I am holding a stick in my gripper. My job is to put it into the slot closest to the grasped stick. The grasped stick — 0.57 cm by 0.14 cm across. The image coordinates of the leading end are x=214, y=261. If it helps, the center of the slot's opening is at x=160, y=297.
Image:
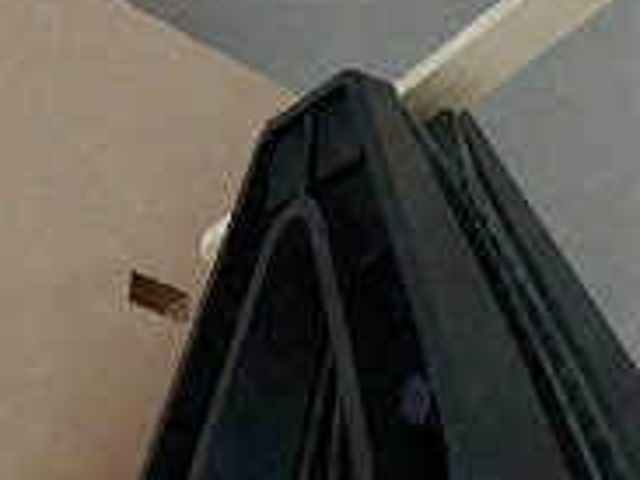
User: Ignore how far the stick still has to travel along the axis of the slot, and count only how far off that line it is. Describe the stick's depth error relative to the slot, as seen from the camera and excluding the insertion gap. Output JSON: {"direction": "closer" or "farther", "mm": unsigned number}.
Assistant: {"direction": "closer", "mm": 3.0}

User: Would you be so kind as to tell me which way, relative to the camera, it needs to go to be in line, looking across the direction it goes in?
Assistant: Away from the camera

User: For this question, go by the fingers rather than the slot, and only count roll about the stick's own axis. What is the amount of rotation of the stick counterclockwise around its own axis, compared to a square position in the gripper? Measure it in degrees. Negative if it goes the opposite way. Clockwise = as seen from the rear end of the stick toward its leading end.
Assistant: -1

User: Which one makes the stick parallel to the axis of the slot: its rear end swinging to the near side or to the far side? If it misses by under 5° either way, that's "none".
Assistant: none

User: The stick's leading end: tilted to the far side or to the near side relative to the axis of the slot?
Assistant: Far side

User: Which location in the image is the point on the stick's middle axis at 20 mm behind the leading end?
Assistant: x=351, y=156

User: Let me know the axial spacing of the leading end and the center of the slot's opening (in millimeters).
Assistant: 11.1 mm

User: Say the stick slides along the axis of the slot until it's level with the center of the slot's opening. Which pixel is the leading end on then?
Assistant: x=140, y=308

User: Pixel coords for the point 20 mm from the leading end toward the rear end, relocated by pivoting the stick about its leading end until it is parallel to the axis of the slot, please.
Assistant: x=365, y=165
